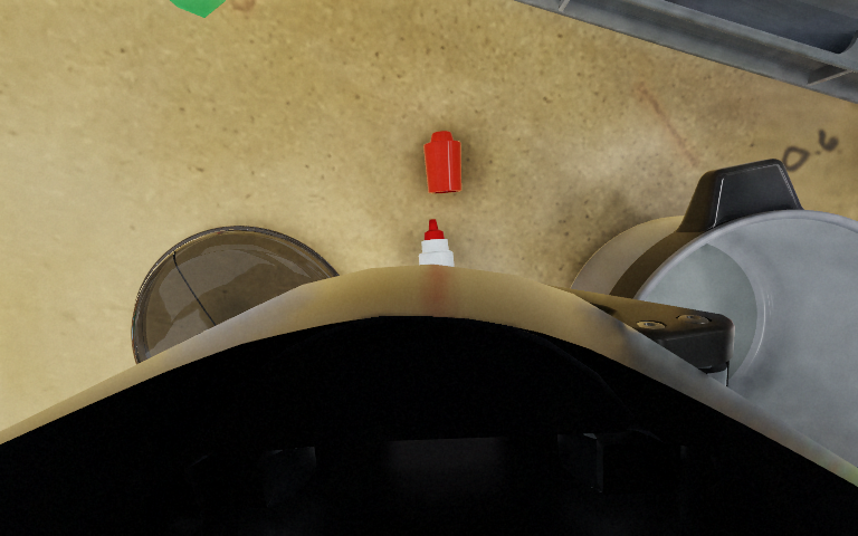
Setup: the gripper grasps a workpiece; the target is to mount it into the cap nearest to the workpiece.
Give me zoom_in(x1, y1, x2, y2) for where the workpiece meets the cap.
zoom_in(350, 160, 470, 280)
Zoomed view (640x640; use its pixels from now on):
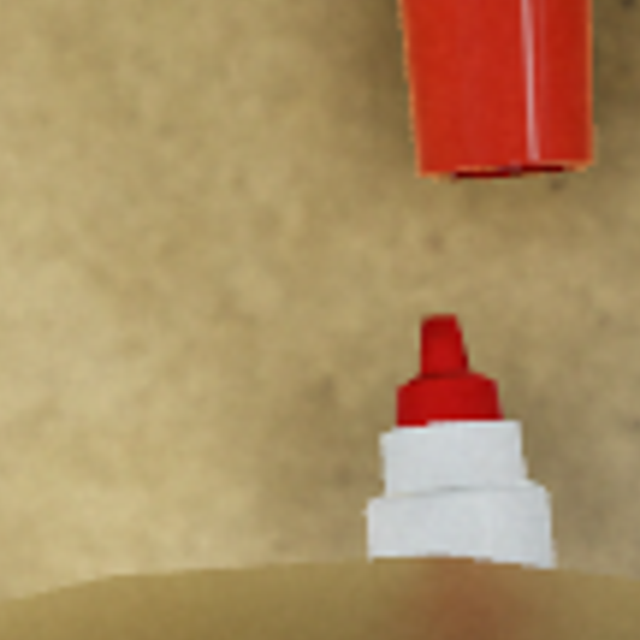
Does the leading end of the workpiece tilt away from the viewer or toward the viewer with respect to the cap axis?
Away
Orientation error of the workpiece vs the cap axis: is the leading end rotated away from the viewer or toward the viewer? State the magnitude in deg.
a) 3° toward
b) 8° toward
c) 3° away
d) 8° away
d
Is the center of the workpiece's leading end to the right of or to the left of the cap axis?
Left
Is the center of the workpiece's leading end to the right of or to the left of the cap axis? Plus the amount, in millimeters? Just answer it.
Left, 6.9 mm
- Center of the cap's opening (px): (505, 172)
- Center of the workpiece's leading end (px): (439, 317)
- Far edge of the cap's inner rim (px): (504, 176)
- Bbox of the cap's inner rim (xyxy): [433, 165, 577, 178]
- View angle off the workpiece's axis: 82°
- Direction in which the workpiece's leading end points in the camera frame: [-0.09, -1.00, 0.00]
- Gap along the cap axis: 12.8 mm
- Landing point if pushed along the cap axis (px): (430, 172)
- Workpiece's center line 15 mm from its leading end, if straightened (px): (450, 483)
